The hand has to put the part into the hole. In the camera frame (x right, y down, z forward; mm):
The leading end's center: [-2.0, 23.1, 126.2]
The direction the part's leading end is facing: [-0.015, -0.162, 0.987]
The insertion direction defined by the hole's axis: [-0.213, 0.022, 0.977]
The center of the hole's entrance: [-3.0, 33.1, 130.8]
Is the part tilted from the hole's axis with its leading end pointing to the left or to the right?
Right
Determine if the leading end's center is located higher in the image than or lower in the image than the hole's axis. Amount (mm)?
Higher, 10 mm
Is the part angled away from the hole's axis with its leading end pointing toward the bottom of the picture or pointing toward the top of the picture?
Up
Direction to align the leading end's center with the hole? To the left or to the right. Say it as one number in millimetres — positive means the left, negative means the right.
0
